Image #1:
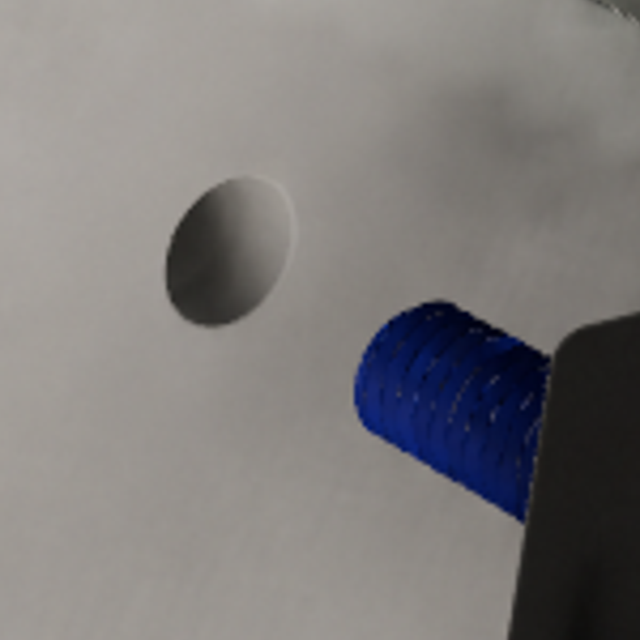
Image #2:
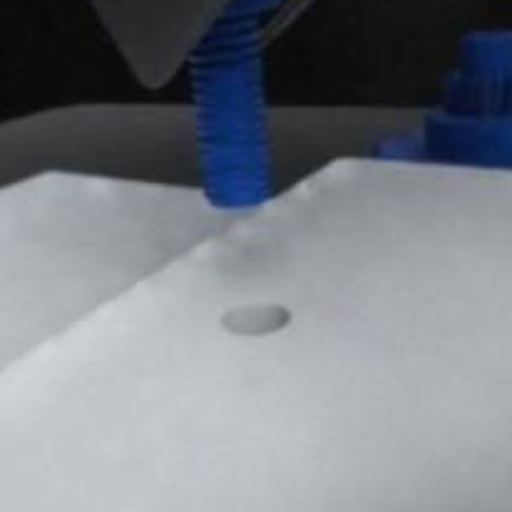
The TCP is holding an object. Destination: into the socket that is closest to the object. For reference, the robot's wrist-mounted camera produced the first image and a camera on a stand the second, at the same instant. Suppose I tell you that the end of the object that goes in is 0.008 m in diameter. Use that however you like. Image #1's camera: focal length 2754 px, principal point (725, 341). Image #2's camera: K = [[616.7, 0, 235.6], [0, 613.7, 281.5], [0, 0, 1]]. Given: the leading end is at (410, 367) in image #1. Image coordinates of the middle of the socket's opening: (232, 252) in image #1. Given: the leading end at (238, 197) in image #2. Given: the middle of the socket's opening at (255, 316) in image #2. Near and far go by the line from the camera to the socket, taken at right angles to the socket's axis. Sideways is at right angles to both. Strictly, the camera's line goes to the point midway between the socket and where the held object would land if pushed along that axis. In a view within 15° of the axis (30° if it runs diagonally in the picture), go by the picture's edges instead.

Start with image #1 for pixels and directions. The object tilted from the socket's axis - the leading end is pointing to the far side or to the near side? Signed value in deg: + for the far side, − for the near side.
0
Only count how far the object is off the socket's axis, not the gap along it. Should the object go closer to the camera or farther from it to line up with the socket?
Farther
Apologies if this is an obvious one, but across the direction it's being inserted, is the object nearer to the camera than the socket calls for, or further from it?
nearer
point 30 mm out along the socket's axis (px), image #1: (599, 459)
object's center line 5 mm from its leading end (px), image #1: (473, 403)
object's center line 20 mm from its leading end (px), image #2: (220, 14)
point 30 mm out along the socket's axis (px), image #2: (234, 85)
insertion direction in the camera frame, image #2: [0.09, 0.89, 0.44]
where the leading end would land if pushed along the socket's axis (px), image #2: (250, 324)
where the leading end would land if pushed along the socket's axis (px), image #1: (206, 251)
